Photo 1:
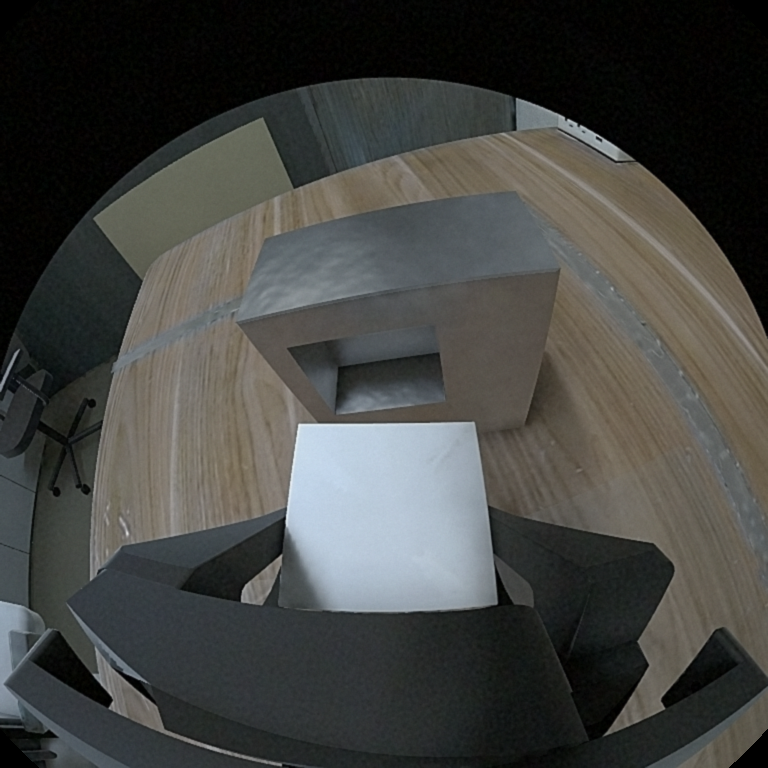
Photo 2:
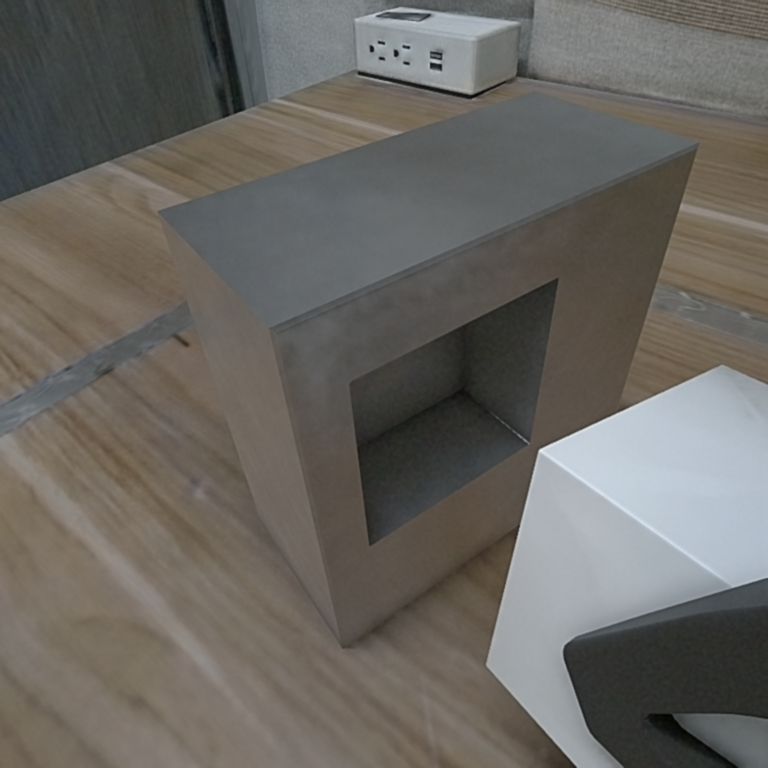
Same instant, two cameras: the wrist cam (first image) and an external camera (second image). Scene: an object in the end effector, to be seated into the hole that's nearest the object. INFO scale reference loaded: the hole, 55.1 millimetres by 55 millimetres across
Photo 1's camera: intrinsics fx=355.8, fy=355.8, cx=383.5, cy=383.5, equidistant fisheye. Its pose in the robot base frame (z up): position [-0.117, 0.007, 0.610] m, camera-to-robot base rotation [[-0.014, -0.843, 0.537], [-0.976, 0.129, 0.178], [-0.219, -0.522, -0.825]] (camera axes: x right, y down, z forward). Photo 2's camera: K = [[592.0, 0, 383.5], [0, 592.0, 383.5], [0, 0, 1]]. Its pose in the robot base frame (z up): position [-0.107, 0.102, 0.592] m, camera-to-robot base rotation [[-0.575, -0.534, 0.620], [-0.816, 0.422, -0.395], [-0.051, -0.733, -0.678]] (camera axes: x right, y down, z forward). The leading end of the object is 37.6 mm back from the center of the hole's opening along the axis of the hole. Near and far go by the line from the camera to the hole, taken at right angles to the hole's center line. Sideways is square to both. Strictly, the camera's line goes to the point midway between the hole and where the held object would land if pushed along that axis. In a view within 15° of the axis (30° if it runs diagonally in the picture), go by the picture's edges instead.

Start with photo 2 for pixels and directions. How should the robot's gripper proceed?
Swing the object's back end 4° toward the bottom of the picture and 4° to the far side, pivoting on its leading end. Twist it 12° counterclockwise, as seen from its back end. Shift the object 4.5 mm toward the bottom of the picture and 1.5 mm to the near side. Then guide it straight in.
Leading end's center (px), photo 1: [387, 461]
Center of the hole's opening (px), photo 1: [375, 377]
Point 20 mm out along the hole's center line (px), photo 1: [375, 421]
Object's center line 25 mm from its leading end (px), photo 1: [387, 529]
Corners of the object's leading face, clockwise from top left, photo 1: [298, 422], [475, 420], [449, 487], [325, 488]
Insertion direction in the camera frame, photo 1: [-0.01, -0.84, 0.54]
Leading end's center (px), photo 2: [603, 514]
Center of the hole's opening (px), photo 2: [458, 419]
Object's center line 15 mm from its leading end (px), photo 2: [673, 565]
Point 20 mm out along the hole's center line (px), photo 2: [520, 473]
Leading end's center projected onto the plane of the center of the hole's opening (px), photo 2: [474, 406]
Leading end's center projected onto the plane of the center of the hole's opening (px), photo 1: [385, 374]
